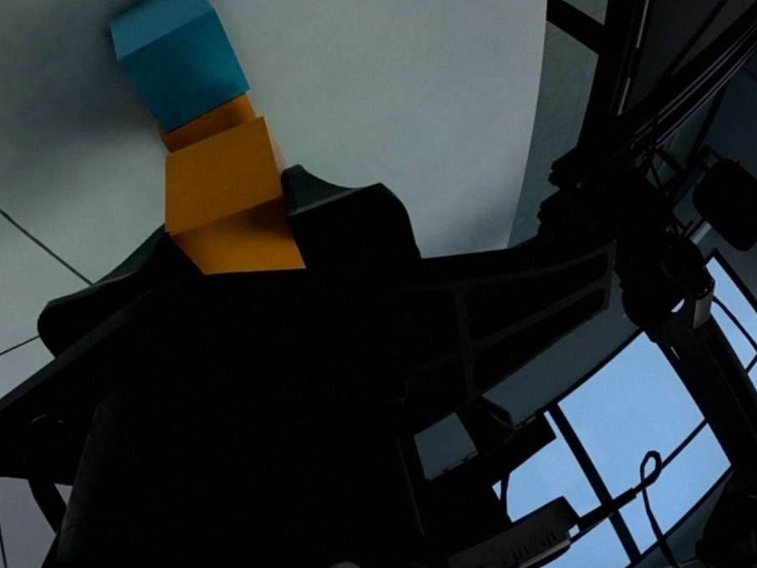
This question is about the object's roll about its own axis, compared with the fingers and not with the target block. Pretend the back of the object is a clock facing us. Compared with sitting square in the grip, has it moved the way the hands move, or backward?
It has moved backward, 2°.

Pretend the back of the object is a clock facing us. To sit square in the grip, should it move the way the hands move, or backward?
It should move the way the hands move, 2°.

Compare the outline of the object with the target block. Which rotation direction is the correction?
Clockwise

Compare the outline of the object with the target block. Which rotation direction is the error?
Counterclockwise

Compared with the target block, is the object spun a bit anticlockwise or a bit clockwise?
anticlockwise

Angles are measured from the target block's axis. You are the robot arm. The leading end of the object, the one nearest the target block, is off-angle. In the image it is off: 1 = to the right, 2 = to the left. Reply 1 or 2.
1

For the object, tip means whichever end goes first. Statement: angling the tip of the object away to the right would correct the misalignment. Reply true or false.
false

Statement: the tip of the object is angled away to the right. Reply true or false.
true

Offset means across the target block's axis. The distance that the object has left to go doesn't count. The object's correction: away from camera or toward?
Away from the camera.

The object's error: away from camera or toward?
Toward the camera.
